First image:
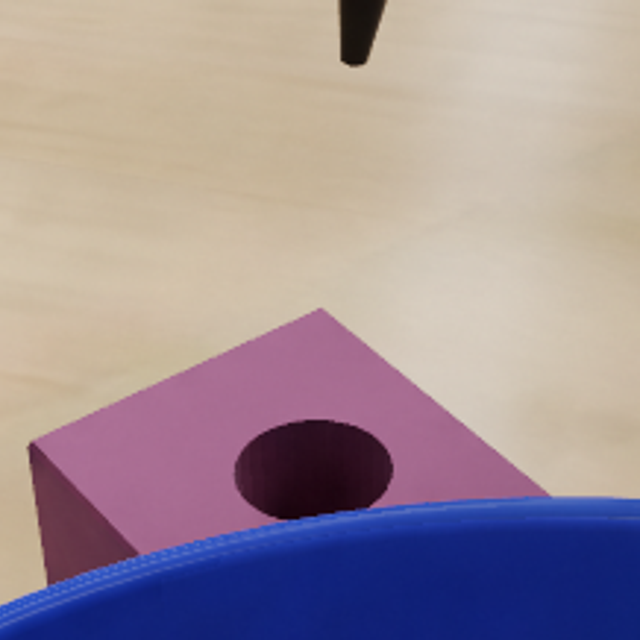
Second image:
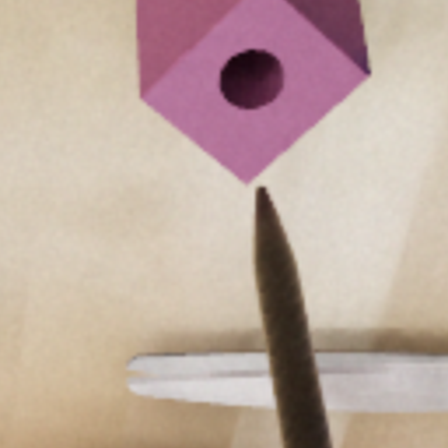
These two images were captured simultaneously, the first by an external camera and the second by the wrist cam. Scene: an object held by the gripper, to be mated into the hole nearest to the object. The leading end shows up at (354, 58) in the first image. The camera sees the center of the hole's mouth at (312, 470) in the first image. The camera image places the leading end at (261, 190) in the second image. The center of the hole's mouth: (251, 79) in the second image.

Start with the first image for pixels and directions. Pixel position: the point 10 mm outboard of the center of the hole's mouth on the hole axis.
(309, 351)

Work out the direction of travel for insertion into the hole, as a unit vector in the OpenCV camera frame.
[0.15, 0.70, 0.70]

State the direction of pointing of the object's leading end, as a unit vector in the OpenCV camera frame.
[0.04, 0.66, 0.75]

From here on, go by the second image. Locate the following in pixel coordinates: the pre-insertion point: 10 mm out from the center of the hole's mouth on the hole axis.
(255, 119)

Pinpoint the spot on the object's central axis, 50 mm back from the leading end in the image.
(297, 394)

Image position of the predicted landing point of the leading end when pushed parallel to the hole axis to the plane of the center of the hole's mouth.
(249, 63)

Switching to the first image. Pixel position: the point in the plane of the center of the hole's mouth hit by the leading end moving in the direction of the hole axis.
(358, 469)

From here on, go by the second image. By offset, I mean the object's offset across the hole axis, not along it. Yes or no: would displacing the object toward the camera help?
No

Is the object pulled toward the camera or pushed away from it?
pulled

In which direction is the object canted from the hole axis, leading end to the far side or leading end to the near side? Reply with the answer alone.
far side

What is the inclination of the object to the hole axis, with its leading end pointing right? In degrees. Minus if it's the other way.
-2
